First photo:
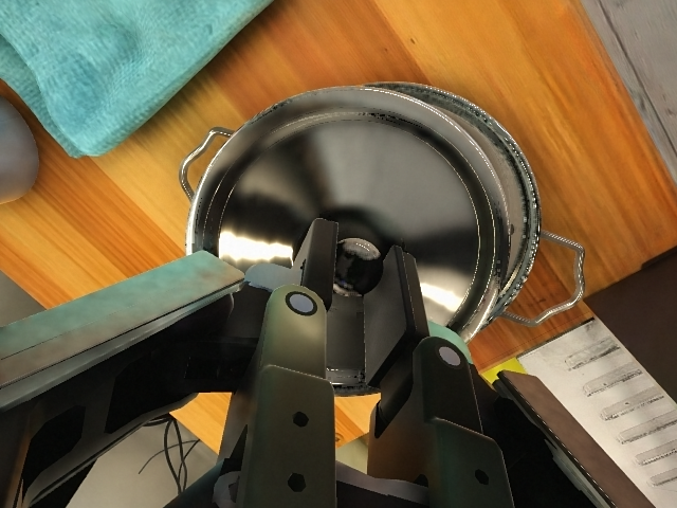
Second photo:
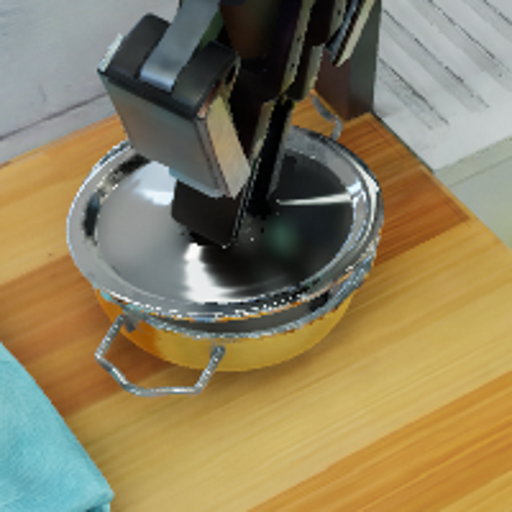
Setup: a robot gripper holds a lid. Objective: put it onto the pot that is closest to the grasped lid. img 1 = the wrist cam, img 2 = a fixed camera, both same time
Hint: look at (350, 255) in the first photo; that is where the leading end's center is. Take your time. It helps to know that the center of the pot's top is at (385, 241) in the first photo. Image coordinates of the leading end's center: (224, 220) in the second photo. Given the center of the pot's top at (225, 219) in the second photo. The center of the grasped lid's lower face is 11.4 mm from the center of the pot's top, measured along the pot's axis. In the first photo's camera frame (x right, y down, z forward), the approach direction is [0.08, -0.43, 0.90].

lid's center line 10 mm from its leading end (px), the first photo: (352, 266)
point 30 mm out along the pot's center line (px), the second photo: (228, 152)
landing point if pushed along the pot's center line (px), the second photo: (223, 245)

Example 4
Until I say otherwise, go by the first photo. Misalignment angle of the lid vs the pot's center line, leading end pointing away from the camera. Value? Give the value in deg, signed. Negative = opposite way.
7.3

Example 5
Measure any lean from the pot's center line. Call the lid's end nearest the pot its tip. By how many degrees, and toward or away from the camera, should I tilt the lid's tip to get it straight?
7.3 degrees, toward the camera.

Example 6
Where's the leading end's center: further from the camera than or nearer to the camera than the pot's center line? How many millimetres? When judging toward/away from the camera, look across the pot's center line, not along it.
further, 0.4 mm
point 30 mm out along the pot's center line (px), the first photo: (387, 286)

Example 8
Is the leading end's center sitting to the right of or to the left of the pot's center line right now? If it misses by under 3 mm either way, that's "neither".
left

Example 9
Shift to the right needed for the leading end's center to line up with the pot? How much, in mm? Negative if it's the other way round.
11.2
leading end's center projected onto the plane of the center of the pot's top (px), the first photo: (352, 240)
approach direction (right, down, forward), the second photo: [0.01, 0.61, 0.79]

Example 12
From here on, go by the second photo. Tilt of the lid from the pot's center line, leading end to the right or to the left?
right

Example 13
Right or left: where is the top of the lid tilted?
left
